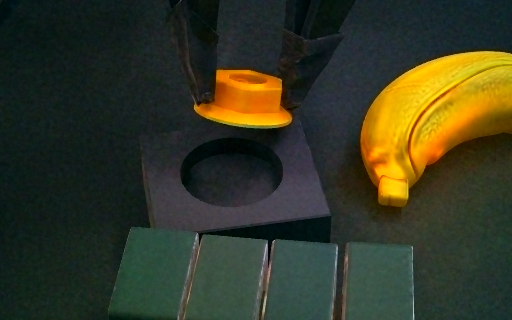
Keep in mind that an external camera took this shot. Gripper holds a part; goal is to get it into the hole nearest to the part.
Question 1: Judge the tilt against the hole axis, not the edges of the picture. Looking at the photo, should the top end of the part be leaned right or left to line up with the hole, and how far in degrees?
Left, 8°

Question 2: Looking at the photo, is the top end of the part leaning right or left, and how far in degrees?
Right, 8°

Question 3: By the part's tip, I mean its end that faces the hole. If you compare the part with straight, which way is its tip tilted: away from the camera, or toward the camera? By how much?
Toward the camera, 24 degrees

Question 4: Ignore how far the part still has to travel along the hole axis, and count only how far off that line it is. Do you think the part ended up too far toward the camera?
No

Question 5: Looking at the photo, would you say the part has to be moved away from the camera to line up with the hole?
No

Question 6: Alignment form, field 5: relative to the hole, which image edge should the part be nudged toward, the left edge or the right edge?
Left edge
